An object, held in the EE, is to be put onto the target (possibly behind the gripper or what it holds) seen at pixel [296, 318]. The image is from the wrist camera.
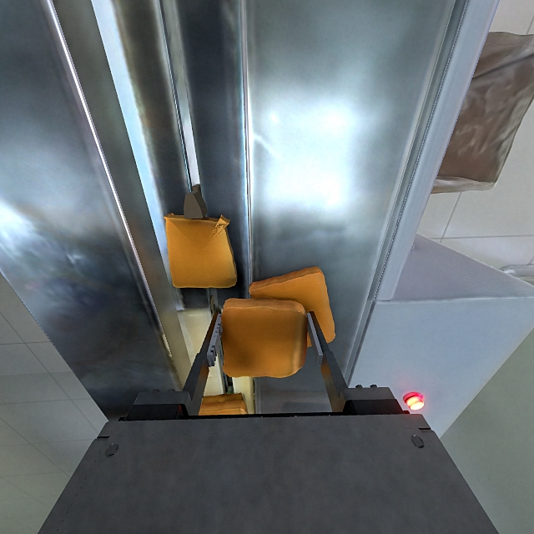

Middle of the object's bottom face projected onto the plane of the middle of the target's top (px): [264, 331]
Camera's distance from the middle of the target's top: 20.5 cm
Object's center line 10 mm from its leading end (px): [264, 343]
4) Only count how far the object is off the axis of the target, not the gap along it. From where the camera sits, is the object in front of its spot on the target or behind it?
behind
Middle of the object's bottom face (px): [264, 335]
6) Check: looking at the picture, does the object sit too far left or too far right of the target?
Too far left
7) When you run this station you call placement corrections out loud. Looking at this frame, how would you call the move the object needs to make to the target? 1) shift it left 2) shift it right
2
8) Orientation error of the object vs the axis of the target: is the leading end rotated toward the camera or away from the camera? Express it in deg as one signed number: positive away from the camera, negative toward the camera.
-0.3
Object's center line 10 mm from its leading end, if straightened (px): [265, 343]
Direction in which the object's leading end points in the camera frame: [-0.02, -0.48, 0.88]
